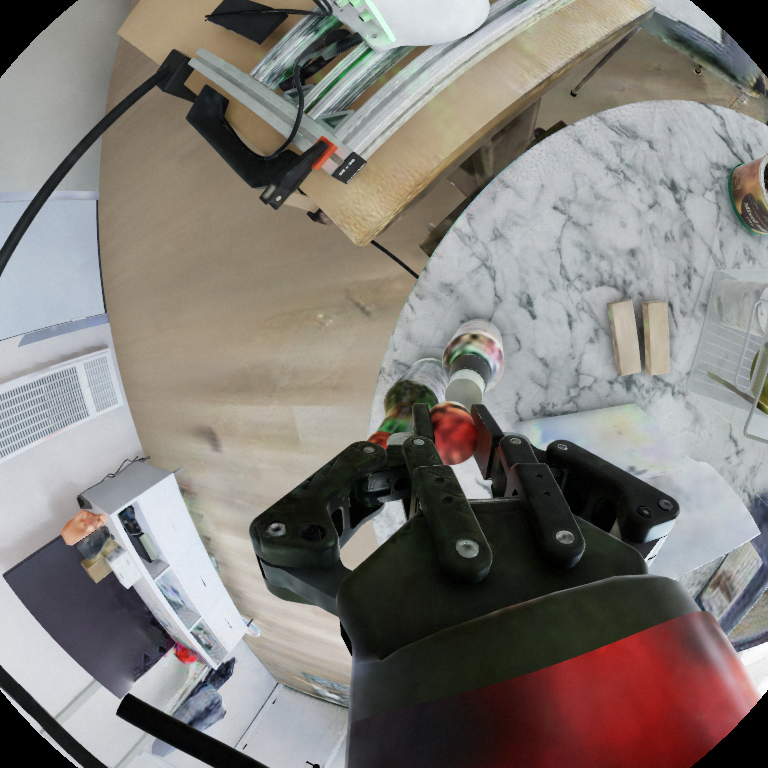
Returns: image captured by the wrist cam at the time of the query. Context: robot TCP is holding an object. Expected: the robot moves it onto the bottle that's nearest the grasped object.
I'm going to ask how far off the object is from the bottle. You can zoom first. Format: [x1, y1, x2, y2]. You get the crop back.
[400, 340, 510, 450]
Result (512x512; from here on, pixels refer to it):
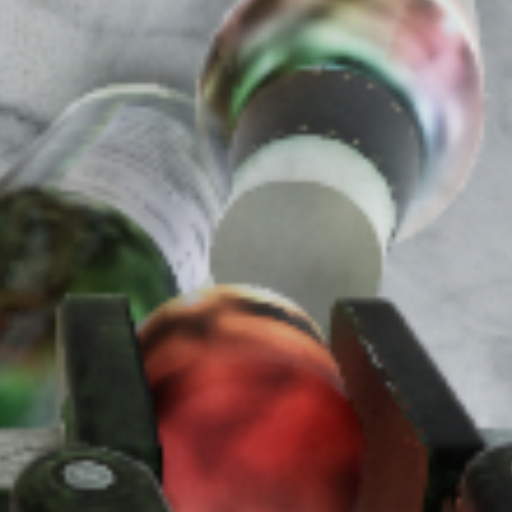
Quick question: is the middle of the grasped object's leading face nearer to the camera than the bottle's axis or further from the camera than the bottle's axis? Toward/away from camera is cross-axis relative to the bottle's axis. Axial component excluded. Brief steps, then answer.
Leading end at (221, 390), bottle at (295, 264)
Gap along the axis ≈ 21.9 mm
Pushed straight on, it lands at (247, 317)
Its miss has a component of 65.8 px further from the camera
Scale that way ≈ 7.76 px/mm
Offset = 65.8 / 7.76 = 8.5 mm
Answer: further
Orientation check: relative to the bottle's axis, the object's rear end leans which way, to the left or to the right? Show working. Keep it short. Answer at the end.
Leading end at (221, 390)
10 mm back along its center line: (235, 431)
If it were straight, that would be at (207, 429)
The difference has a component of 27.6 px to the right
At about 9.66 px/mm, that's 27.6 / 9.66 = 2.9 mm
Its rear end leans asin(2.9 / 10) = 17° that way, so its leading end points to the left
Answer: right
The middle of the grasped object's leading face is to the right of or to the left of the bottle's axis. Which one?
left
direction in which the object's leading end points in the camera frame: [0.02, -0.31, 0.95]
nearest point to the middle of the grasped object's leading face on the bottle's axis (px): (275, 332)
